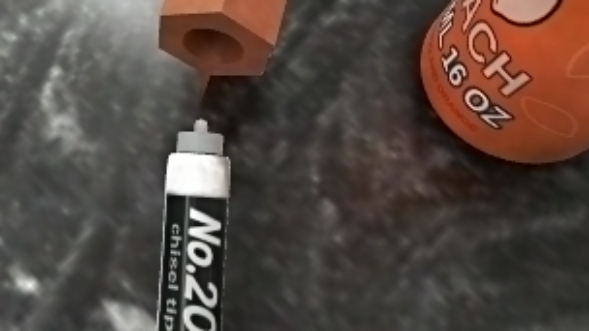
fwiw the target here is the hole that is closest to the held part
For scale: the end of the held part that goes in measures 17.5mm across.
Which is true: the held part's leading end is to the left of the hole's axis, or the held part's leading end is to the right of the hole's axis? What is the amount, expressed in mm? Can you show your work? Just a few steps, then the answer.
Leading end at (201, 119), hole at (212, 46)
Gap along the axis ≈ 23.0 mm
Pushed straight in, it lands at (221, 48)
Its miss has a component of 9.2 px to the right
Scale that way ≈ 3.45 px/mm
Offset = 9.2 / 3.45 = 2.7 mm
So: 2.7 mm right
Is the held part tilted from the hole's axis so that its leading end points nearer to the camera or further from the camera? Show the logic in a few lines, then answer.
If it were straight, the held part would be seen about 67° from end-on
It's seen about 82° from end-on
Its tail end leans 82 - 67 = 15° further from the camera, so its leading end points nearer to the camera
So: Nearer
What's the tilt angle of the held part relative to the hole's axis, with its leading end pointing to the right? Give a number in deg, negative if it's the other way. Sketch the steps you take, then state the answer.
Leading end at (201, 119)
50 mm back along its center line: (190, 303)
If it were straight, that would be at (149, 297)
The difference has a component of 42.7 px to the right
At about 3.89 px/mm, that's 42.7 / 3.89 = 11.0 mm
Its tail end leans asin(11.0 / 50) = 13° that way, so its leading end points to the left
So: -13
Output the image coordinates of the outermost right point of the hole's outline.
(243, 55)
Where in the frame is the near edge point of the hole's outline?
(217, 30)
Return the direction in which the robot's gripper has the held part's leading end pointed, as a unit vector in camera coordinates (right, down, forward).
[0.07, -0.99, 0.10]
